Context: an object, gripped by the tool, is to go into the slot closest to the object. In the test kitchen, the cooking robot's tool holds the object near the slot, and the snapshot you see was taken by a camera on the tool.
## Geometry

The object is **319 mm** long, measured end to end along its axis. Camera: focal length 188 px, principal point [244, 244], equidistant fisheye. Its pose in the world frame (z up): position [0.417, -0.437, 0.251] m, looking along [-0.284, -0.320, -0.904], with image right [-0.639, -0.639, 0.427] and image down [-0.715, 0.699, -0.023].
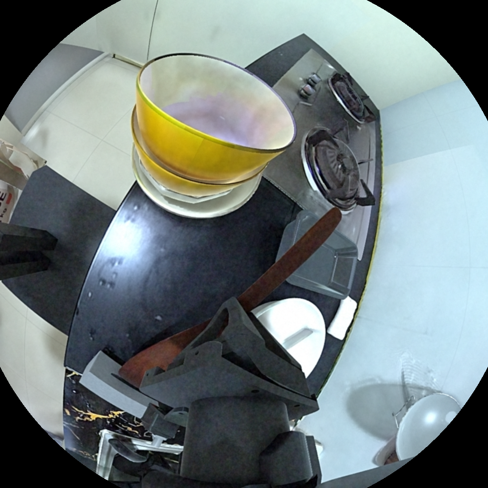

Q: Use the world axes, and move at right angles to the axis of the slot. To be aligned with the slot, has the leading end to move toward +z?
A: no
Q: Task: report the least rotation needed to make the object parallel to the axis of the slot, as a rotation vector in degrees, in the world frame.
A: [-1, 0, -1]
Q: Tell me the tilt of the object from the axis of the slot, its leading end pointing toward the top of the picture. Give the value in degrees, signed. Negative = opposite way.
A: -1
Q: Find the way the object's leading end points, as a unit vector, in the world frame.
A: [-0.01, 0.95, -0.30]
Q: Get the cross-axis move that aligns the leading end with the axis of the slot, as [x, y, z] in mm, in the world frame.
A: [0.0, -1.5, -4.6]
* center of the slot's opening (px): [135, 387]
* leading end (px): [138, 388]
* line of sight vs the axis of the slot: 38°
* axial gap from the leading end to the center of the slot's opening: 8.6 mm
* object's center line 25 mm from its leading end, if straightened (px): [147, 381]
